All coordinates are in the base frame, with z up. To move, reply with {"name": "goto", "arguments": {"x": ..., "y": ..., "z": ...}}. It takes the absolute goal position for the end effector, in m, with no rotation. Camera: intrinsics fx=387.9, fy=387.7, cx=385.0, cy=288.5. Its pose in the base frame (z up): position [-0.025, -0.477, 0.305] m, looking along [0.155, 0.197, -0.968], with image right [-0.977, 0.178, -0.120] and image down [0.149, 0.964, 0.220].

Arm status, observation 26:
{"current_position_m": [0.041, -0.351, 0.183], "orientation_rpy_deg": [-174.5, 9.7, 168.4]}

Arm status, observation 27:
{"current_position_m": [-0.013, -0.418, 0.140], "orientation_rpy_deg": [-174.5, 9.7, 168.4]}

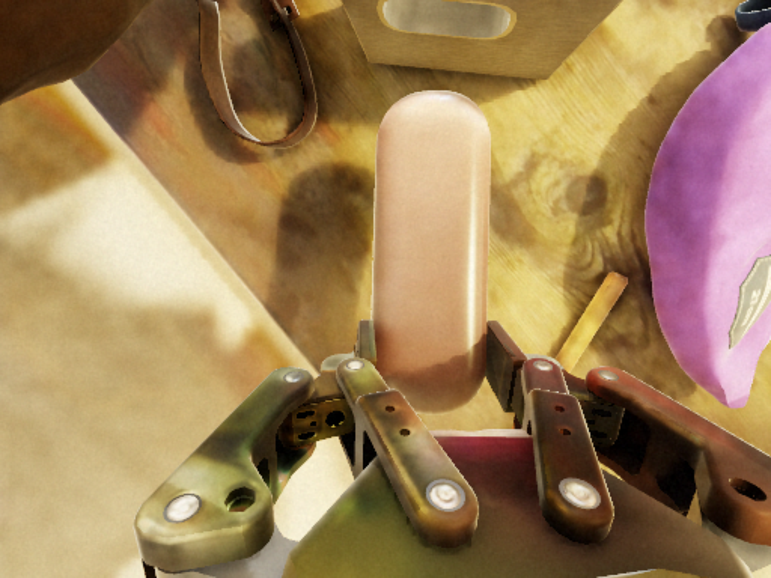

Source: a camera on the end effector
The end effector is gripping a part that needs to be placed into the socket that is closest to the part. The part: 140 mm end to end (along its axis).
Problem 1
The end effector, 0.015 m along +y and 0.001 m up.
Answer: {"name": "goto", "arguments": {"x": -0.013, "y": -0.403, "z": 0.141}}

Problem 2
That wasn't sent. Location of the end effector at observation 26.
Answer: [0.041, -0.351, 0.183]
